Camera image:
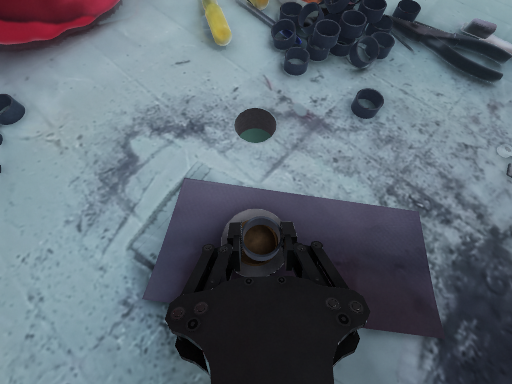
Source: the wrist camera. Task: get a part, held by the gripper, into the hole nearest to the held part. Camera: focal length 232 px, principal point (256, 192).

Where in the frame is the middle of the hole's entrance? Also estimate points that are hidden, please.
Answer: (255, 241)
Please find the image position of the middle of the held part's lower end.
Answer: (260, 241)
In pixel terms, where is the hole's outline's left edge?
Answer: (234, 241)
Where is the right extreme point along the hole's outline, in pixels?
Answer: (276, 241)
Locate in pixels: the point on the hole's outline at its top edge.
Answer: (255, 220)
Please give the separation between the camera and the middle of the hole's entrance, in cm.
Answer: 18.4 cm
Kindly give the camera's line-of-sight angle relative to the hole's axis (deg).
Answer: 9°
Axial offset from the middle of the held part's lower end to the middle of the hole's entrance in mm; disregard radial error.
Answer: Unclear when looking along the axis: about 1 to 21 mm. A look from the side would settle it.
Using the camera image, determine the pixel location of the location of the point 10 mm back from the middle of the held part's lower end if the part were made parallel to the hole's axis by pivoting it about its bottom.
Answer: (261, 238)
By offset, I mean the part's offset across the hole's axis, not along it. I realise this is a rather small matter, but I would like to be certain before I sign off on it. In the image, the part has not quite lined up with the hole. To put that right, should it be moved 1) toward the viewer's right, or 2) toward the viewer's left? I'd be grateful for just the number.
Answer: 2
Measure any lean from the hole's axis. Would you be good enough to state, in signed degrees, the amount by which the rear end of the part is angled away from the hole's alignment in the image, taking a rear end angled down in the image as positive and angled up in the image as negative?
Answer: -6°
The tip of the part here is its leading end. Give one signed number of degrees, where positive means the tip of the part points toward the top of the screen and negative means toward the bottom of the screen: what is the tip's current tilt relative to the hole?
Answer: -6
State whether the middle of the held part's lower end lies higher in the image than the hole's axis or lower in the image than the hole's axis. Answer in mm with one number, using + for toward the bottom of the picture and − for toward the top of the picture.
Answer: +0.3
